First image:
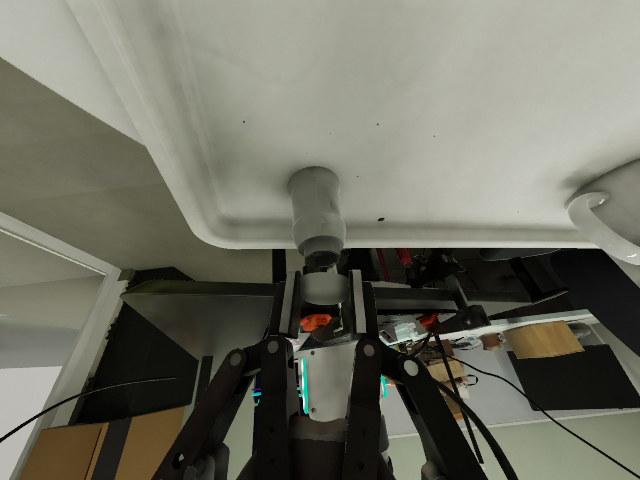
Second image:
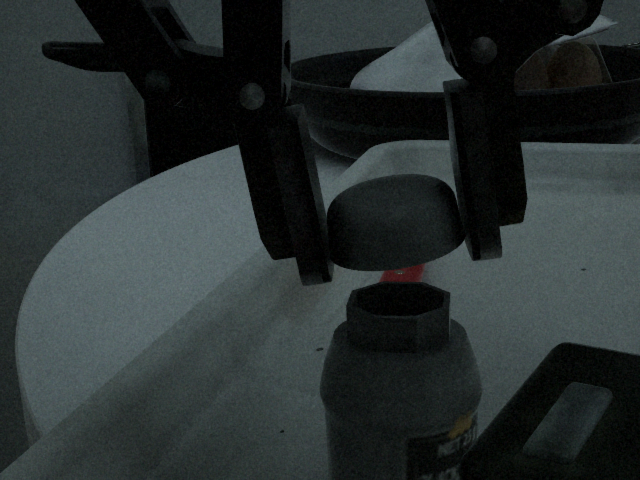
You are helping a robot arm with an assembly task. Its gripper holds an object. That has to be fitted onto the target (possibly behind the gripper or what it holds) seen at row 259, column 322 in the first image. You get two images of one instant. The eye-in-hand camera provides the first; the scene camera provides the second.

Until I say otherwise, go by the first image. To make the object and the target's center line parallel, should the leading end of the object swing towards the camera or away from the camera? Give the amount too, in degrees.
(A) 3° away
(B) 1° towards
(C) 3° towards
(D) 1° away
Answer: A
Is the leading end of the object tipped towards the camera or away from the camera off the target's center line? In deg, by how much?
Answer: 3° towards
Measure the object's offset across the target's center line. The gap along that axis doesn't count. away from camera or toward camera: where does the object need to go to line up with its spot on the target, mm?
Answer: toward camera, 1.6 mm
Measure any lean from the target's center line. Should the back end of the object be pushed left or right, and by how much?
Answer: Right, 8°
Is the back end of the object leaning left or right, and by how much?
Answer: Left, 8°
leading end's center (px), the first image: (324, 280)
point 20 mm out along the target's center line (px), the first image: (325, 288)
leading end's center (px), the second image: (396, 242)
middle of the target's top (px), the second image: (399, 299)
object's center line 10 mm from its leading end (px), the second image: (389, 201)
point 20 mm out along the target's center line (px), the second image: (397, 216)
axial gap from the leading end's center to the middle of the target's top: 14.3 mm
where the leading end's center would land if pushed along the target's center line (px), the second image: (397, 301)
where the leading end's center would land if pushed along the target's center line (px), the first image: (322, 260)
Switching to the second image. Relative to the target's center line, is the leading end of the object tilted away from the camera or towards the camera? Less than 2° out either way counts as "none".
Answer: away
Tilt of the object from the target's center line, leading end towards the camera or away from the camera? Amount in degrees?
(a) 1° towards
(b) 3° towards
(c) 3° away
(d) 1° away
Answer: c
